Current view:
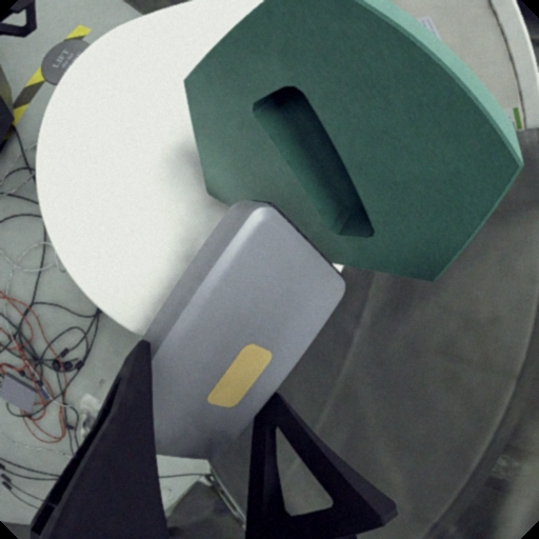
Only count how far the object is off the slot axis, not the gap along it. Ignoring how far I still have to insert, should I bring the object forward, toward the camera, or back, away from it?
I should bring it forward.
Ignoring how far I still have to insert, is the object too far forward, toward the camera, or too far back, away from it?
It's too far back.
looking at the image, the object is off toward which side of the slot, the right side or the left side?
the right side
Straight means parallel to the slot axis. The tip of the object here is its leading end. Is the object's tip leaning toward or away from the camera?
It's leaning toward the camera.
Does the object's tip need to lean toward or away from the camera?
It needs to lean away from the camera.
